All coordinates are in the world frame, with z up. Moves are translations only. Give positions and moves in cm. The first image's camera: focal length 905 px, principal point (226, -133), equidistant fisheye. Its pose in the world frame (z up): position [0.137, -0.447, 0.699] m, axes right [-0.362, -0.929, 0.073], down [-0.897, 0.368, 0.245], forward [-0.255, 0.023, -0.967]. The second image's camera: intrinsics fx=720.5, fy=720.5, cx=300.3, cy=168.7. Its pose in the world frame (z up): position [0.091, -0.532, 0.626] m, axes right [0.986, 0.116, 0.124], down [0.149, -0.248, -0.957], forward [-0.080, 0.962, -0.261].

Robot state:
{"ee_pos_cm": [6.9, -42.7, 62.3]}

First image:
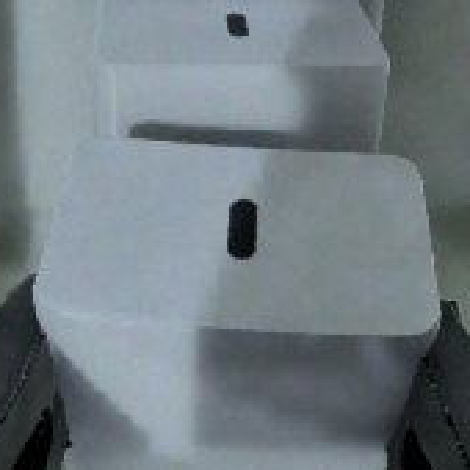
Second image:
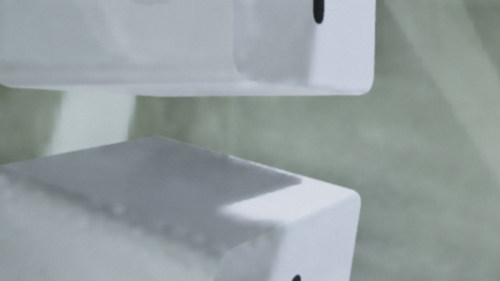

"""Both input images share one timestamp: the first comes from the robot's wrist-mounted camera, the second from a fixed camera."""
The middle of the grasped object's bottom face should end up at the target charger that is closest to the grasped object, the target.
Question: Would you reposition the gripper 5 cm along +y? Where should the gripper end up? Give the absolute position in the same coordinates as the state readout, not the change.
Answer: [6.9, -37.7, 62.3]
